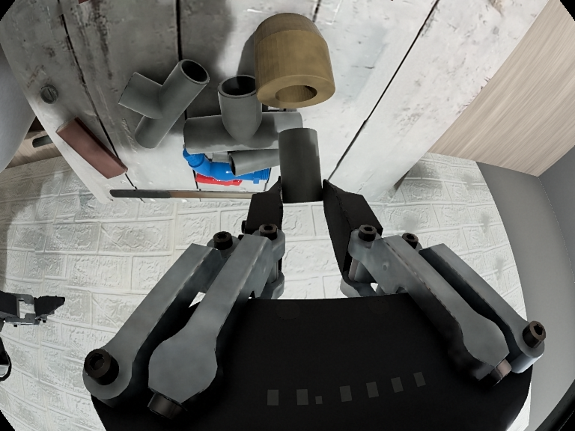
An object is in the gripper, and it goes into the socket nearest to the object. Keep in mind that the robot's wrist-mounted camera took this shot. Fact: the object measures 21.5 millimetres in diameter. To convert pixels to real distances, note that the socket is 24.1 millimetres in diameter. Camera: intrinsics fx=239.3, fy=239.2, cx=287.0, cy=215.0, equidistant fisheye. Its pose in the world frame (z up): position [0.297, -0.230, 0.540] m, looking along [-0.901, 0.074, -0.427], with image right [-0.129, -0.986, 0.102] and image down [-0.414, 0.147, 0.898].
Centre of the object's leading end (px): (297, 133)
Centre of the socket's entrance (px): (296, 94)
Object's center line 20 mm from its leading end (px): (300, 169)
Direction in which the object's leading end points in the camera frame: [-0.07, -1.00, -0.06]
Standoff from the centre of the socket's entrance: 24.0 mm
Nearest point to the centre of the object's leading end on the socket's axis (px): (300, 133)
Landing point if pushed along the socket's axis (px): (293, 94)
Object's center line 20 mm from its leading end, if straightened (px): (300, 169)

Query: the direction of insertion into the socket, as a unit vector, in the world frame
[0.48, -0.07, -0.87]

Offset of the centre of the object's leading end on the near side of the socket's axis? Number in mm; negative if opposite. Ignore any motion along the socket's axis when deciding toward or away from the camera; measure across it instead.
0.8

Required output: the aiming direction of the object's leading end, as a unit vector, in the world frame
[0.48, -0.08, -0.88]
